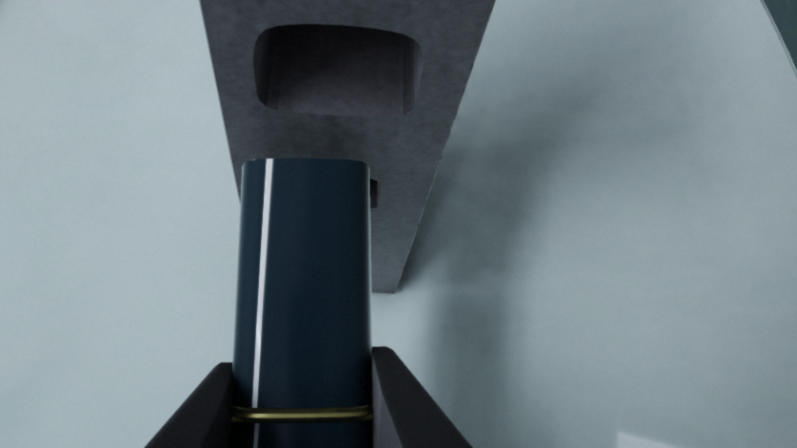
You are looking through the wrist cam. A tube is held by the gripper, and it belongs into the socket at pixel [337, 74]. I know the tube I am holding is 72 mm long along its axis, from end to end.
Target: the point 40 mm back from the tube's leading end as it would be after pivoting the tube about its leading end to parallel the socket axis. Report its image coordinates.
(283, 430)

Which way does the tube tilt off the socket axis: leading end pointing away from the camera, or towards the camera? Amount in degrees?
towards, 14°

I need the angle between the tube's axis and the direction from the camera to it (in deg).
77°

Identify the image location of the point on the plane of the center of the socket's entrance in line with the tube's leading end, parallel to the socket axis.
(309, 138)

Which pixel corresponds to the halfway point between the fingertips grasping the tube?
(303, 386)

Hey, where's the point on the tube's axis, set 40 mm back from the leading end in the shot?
(301, 430)

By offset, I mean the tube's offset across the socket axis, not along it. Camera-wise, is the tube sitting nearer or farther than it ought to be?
farther

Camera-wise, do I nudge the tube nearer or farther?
nearer

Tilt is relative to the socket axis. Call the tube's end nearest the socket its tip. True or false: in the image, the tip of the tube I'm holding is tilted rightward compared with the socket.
False

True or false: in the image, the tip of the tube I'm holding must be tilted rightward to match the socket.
True

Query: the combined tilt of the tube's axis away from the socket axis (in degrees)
15°
